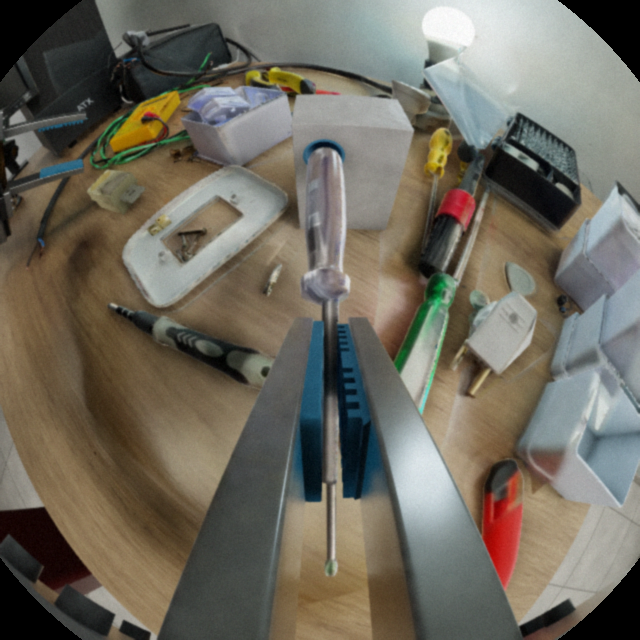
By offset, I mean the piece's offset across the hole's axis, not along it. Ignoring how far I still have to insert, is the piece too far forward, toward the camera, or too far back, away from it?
It's too far forward.

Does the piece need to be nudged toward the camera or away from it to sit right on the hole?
Away from it

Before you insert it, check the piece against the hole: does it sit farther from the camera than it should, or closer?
Closer
